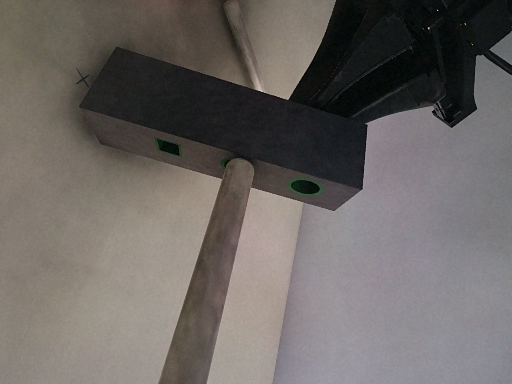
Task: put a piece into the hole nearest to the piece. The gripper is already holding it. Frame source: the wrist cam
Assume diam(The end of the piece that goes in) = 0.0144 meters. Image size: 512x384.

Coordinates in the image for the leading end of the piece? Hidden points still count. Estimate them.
(241, 166)
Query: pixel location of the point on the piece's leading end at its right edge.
(254, 169)
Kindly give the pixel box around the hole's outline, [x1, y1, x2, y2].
[224, 159, 252, 175]
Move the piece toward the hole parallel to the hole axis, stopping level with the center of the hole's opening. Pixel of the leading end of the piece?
(241, 163)
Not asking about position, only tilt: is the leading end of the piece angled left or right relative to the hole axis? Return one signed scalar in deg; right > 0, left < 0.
-1
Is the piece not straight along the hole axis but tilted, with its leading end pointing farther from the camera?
yes
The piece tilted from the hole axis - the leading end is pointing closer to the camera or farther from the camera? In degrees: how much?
14° farther
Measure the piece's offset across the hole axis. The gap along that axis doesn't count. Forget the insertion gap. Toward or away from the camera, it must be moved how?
Away from the camera
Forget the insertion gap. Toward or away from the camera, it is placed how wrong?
Too much toward the camera
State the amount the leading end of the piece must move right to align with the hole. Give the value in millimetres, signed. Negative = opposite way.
-1.3
